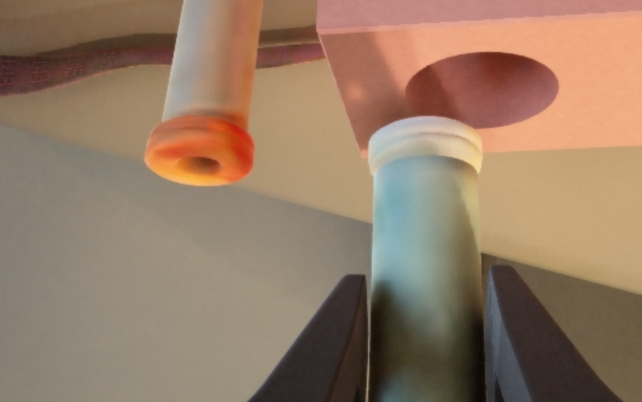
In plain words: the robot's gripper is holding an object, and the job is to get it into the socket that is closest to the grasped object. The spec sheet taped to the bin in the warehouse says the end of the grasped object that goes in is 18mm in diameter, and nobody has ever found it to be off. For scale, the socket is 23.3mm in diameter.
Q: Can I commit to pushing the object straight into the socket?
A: Not yet. Shift the object 9 mm right and 9 mm towards the camera. Then push it straight in.
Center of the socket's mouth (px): (481, 93)
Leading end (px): (425, 138)
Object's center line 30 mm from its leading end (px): (426, 327)
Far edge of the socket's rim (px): (480, 129)
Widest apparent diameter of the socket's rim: 154 px
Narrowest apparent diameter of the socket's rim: 77 px
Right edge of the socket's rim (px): (559, 90)
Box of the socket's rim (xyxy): [404, 51, 559, 128]
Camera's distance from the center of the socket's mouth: 12.0 cm
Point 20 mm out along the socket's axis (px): (488, 217)
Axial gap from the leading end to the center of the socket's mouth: 3 mm
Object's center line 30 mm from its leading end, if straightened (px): (428, 327)
